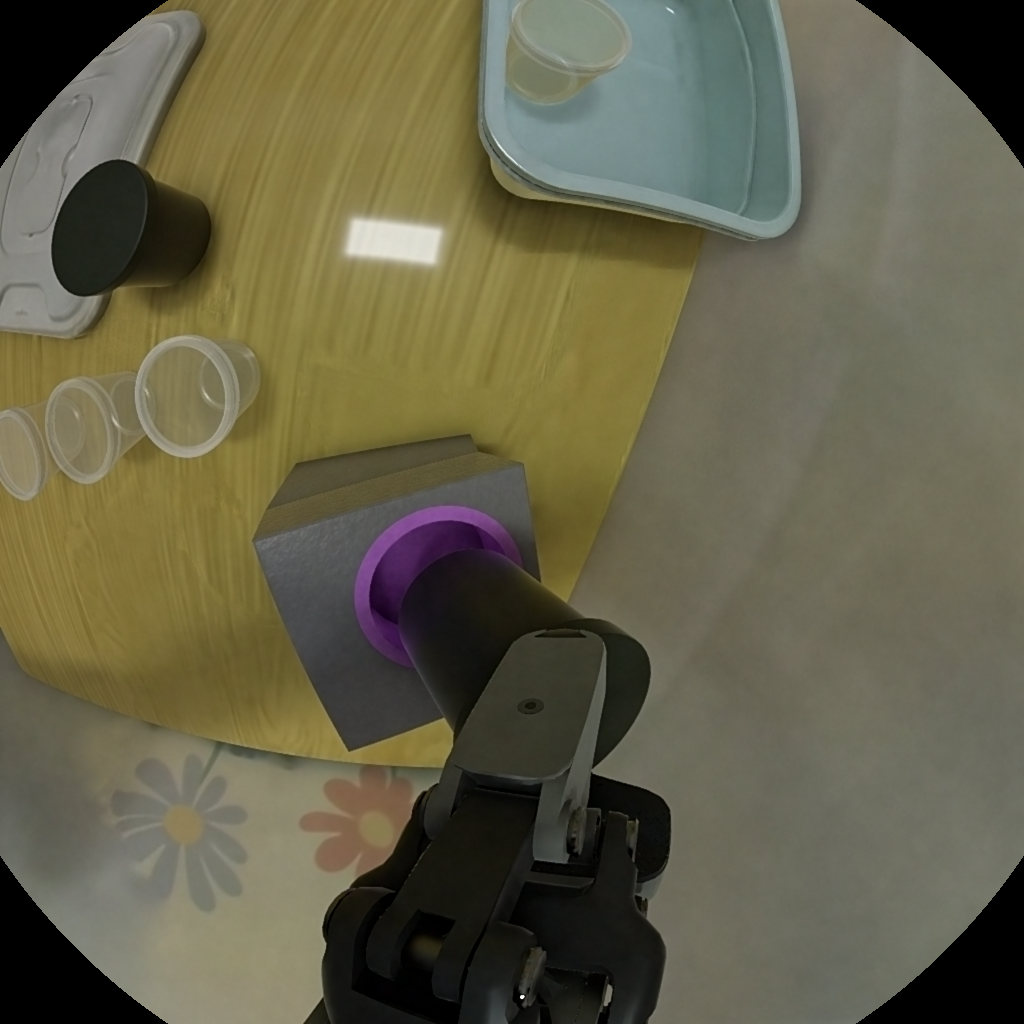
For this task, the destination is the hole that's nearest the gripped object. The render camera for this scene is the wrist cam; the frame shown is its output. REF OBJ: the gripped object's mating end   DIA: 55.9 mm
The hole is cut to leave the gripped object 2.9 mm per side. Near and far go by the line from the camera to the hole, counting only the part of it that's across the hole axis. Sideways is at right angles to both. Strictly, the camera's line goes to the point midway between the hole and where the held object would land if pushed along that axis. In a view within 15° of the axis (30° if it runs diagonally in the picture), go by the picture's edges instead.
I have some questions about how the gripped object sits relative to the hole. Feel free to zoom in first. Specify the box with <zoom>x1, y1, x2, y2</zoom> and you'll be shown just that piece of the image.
<zoom>300, 490, 590, 780</zoom>
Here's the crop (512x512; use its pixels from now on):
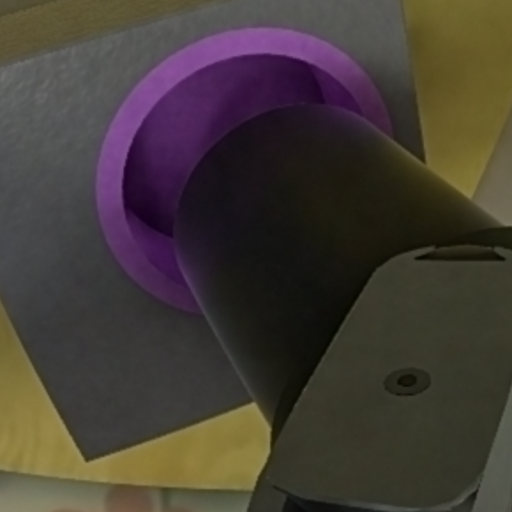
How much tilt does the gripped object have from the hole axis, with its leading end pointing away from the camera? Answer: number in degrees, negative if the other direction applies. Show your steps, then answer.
Leading end at [287, 212]
30 mm back along its center line: [348, 282]
If it were straight, that would be at [341, 275]
The difference has a component of 9.7 px away from the camera
At about 3.9 px/mm, that's 9.7 / 3.9 = 2.5 mm
Its rear end leans asin(2.5 / 30) = 5° that way, so its leading end points towards the camera
Answer: -5
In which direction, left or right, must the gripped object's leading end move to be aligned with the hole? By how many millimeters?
left, 1.7 mm
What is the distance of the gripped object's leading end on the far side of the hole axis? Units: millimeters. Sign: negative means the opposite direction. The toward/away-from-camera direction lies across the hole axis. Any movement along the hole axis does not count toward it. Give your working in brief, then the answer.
Leading end at [287, 212], hole at [254, 183]
Gap along the axis ≈ 6.7 mm
Pushed straight in, it lands at [278, 200]
Its miss has a component of 28.9 px away from the camera
Scale that way ≈ 3.68 px/mm
Offset = 28.9 / 3.68 = 7.9 mm
Answer: 7.9
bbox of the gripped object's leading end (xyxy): [172, 101, 391, 310]
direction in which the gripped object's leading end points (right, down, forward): [-0.49, -0.28, 0.83]
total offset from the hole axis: 8.1 mm
